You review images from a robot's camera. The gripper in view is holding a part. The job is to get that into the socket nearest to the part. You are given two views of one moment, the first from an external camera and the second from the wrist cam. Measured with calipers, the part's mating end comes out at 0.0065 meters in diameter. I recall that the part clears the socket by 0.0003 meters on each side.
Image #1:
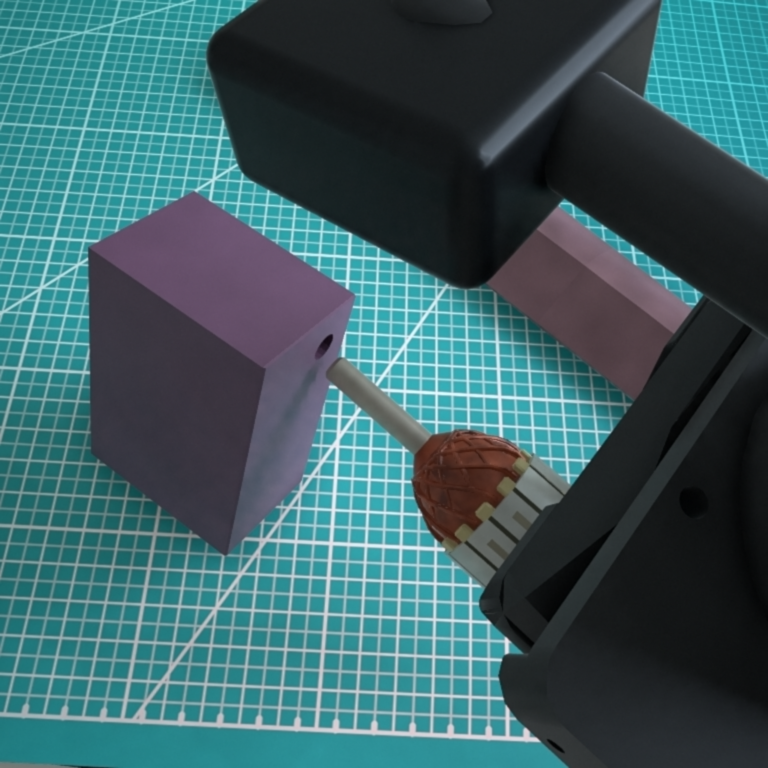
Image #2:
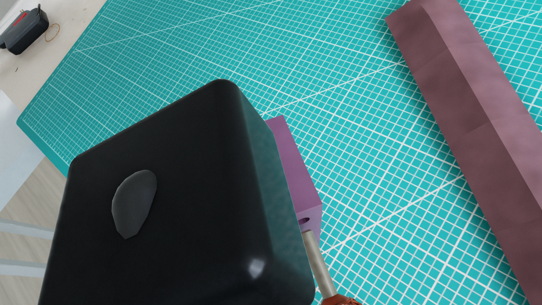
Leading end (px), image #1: (332, 365)
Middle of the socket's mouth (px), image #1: (324, 347)
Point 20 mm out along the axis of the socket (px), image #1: (393, 393)
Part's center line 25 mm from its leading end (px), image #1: (411, 435)
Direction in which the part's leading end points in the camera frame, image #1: [-0.75, -0.66, 0.05]
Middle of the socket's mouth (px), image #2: (302, 221)
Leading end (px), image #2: (304, 231)
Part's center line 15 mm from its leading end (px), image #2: (317, 264)
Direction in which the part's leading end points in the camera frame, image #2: [-0.35, -0.89, 0.30]
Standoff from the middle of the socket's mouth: 4 mm
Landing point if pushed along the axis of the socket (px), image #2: (301, 224)
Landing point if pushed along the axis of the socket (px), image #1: (320, 357)
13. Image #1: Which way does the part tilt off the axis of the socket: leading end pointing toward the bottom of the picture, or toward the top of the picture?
Up
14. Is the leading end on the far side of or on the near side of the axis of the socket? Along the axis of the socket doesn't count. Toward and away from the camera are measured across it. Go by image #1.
Far side
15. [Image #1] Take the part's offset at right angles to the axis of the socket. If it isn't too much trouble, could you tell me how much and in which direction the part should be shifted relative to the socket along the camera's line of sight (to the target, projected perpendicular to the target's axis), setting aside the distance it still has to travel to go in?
2 mm toward the camera
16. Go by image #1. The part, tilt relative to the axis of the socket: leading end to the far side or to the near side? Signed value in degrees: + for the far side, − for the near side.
-10
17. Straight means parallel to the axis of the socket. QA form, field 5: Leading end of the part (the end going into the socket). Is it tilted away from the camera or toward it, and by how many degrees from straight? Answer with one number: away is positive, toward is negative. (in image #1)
-10°
